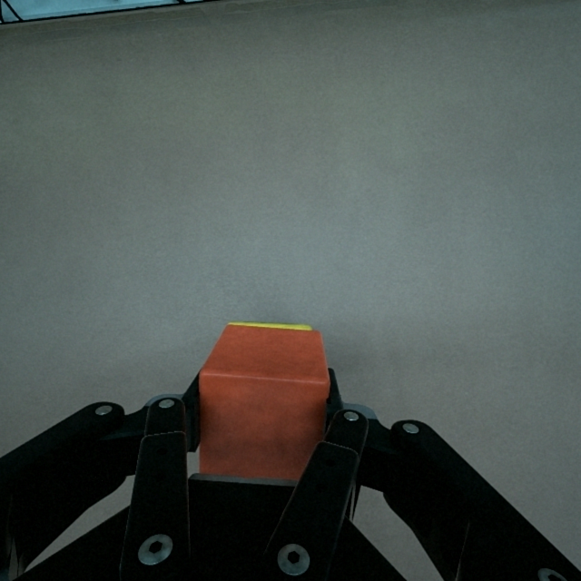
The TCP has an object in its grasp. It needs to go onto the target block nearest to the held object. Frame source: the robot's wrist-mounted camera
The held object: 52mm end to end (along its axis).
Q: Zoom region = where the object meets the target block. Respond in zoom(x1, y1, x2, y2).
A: zoom(170, 260, 360, 450)
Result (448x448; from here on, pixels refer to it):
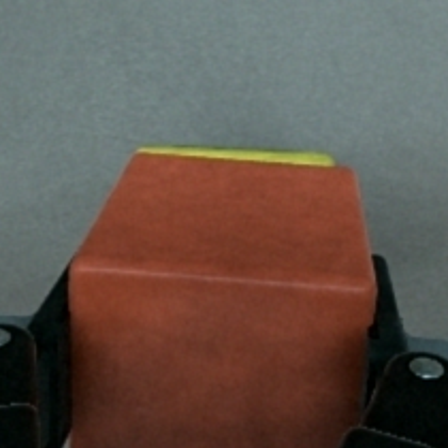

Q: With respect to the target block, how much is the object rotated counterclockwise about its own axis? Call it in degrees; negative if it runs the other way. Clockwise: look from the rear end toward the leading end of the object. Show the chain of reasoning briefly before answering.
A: Across its leading end, its midline runs from (130, 251) to (345, 267)
Matched to the target block, that would run from (130, 254) to (345, 264)
So it's rolled about 2° clockwise
Answer: -2

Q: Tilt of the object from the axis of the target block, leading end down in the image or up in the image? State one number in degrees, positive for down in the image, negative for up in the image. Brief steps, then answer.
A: Leading end at (238, 259)
50 mm back along its center line: (215, 402)
If it were straight, that would be at (225, 303)
The difference has a component of 103.6 px down in the image
At about 6.1 px/mm, that's 103.6 / 6.1 = 17.0 mm
Its rear end leans asin(17.0 / 50) = 20° that way, so its leading end points up in the image
Answer: -20

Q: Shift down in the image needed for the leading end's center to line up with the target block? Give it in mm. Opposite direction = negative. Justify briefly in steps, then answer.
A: Leading end at (238, 259), target block at (230, 249)
Gap along the axis ≈ 13.3 mm
Pushed straight on, it lands at (240, 251)
Its miss has a component of 2.0 px down in the image
Scale that way ≈ 4.1 px/mm
Offset = 2.0 / 4.1 = 0.5 mm
Answer: -0.5

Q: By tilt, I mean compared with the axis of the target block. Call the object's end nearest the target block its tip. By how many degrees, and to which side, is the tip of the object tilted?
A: 2° to the right

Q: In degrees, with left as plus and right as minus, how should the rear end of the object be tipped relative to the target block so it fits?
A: -2°

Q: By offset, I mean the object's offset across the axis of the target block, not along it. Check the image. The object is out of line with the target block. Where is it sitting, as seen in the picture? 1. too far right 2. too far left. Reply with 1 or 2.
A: 1

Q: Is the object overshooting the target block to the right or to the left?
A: right

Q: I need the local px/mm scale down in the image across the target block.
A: 4.1

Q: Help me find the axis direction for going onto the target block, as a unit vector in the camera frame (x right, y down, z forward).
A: [-0.02, 0.09, 1.00]

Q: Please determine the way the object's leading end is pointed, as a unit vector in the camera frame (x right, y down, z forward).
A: [0.02, -0.25, 0.97]

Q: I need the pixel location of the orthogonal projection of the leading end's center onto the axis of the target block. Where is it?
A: (227, 257)
